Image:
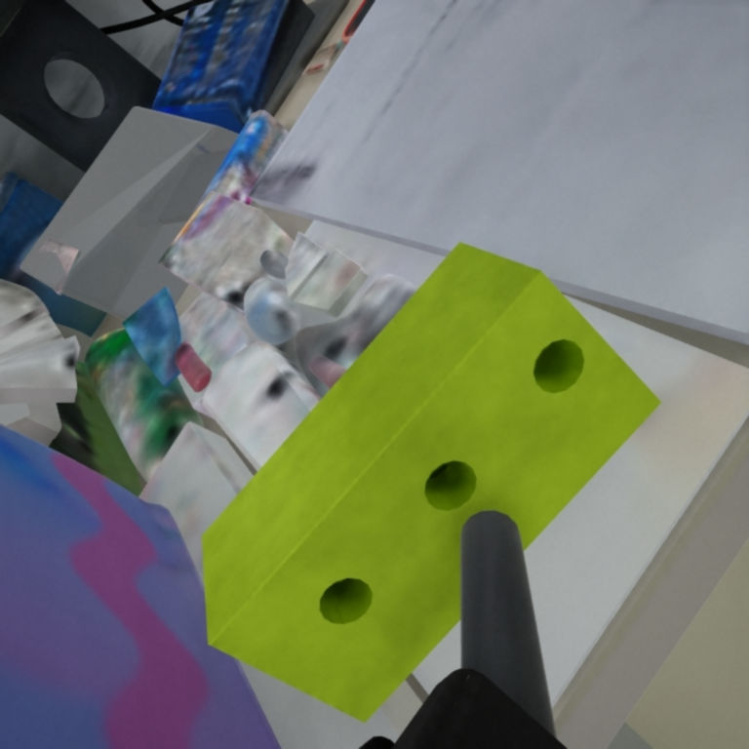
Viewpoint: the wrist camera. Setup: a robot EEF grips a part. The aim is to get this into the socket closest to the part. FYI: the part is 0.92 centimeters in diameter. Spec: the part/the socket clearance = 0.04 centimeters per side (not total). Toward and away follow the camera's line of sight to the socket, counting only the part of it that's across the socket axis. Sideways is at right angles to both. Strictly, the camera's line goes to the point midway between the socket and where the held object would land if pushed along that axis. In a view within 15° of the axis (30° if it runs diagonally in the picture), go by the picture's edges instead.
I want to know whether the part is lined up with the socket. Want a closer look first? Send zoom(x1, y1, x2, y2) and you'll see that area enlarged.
zoom(360, 390, 690, 720)
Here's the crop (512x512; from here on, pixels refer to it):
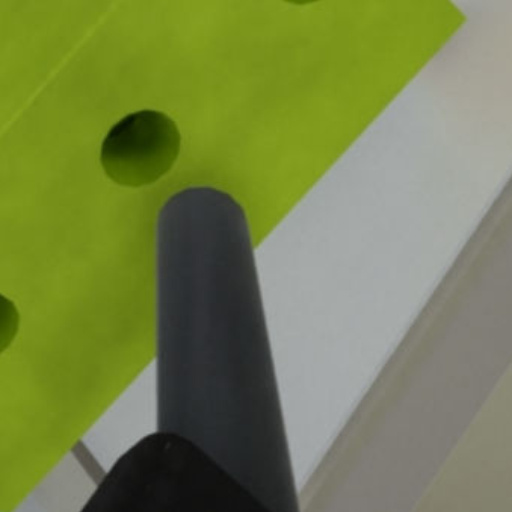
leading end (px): (201, 223)
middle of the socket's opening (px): (140, 149)
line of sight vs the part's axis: 29°
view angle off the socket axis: 37°
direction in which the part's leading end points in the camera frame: [0.12, -0.27, 0.96]
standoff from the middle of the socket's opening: 15.6 mm
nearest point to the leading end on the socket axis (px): (200, 223)
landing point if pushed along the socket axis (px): (142, 148)
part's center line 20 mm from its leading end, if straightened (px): (307, 356)

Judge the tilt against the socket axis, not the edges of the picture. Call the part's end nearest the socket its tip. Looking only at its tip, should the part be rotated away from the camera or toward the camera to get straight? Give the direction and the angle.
Toward the camera, 17°

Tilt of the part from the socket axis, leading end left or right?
right

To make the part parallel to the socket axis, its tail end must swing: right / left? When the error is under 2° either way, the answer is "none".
right

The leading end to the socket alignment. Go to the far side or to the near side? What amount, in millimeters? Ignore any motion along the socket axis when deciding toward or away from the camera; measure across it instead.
0.1 mm to the near side

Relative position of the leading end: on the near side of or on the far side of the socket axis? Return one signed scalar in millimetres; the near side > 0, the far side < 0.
-0.1
